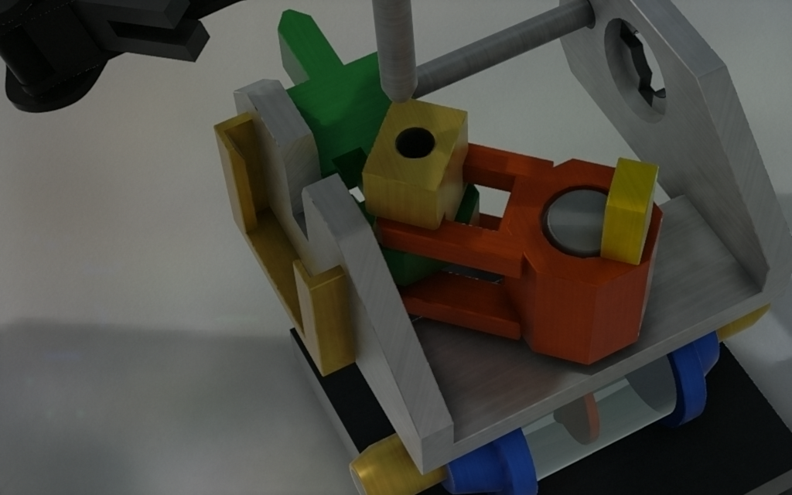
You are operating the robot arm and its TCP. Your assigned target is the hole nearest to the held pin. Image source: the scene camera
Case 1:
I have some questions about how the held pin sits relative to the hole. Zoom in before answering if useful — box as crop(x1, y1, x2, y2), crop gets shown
crop(290, 0, 520, 230)
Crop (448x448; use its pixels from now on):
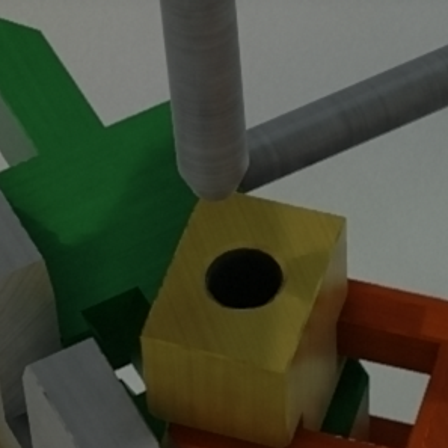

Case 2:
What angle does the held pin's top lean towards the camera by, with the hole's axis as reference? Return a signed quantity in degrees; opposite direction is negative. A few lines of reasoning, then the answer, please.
If it were straight, the held pin would be seen about 40° from end-on
It's seen about 40° from end-on
Its top leans 40 - 40 = 0°
So: 0

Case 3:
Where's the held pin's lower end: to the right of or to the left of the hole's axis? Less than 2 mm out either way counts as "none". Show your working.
Bottom at x=215, y=185, hole at x=243, y=276
Gap along the axis ≈ 14.8 mm
Pushed straight in, it lands at x=219, y=265
Its miss has a component of 23.6 px to the left
Scale that way ≈ 8.49 px/mm
Offset = 23.6 / 8.49 = 2.8 mm
So: Left

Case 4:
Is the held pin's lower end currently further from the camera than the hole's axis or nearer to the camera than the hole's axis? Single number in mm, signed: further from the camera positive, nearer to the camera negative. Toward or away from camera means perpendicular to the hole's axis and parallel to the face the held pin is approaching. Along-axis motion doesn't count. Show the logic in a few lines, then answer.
Bottom at x=215, y=185, hole at x=243, y=276
Gap along the axis ≈ 14.8 mm
Pushed straight in, it lands at x=219, y=265
Its miss has a component of 11.6 px further from the camera
Scale that way ≈ 6.72 px/mm
Offset = 11.6 / 6.72 = 1.7 mm
So: 1.7

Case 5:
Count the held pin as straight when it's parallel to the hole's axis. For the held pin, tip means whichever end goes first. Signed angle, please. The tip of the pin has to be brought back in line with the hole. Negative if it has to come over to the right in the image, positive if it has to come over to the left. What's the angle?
2°

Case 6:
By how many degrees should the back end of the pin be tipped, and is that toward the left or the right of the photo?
2°, toward the right.

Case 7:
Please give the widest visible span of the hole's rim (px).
75 px

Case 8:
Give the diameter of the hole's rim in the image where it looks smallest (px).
59 px

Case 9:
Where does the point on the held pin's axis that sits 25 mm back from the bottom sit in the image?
x=200, y=33

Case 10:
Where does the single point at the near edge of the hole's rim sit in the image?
x=244, y=306

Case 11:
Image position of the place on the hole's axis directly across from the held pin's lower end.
x=240, y=196

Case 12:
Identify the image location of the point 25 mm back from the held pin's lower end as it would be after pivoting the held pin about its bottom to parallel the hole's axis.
x=207, y=35
